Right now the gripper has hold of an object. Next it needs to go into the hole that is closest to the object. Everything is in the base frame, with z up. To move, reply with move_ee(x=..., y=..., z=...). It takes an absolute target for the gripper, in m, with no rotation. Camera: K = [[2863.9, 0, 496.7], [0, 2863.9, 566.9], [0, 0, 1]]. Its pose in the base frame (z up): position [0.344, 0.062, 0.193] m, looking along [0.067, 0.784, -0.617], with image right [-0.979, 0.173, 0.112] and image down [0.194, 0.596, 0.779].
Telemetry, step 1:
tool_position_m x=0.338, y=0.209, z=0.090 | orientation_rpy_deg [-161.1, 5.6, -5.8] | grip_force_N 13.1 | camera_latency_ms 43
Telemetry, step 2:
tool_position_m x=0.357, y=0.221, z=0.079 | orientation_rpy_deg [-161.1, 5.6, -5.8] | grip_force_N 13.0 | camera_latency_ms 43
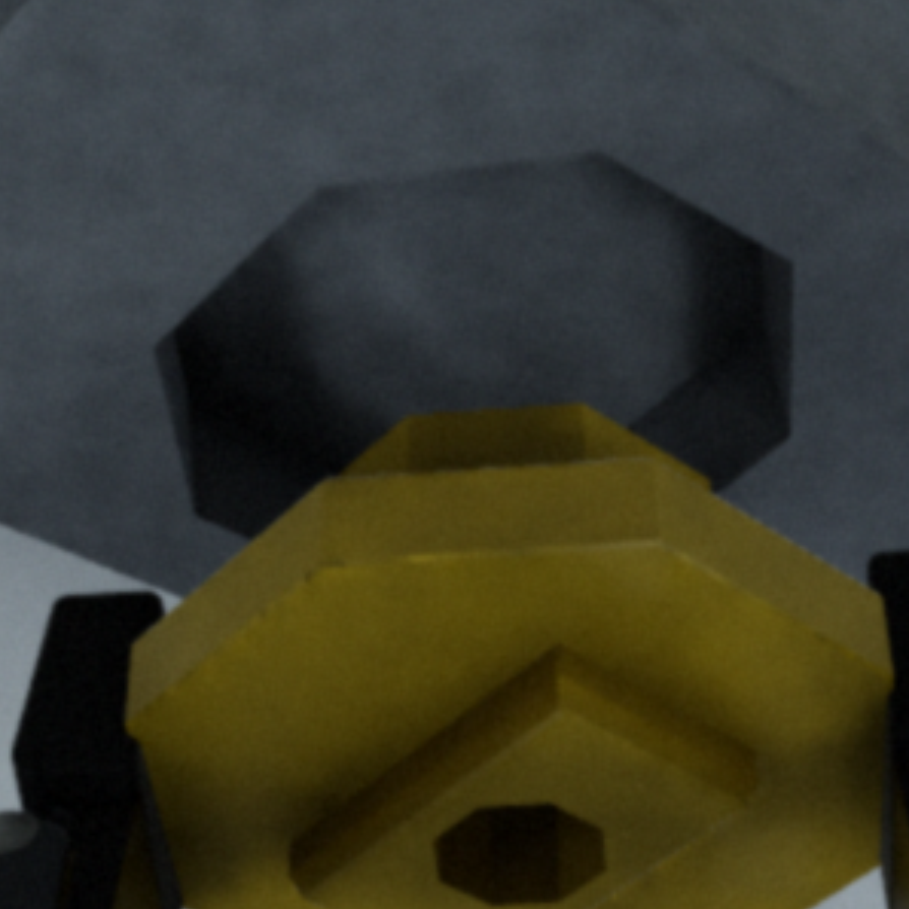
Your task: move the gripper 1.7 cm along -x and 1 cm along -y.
move_ee(x=0.340, y=0.211, z=0.079)

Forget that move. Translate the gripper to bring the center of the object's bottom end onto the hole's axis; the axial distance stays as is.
move_ee(x=0.357, y=0.223, z=0.079)
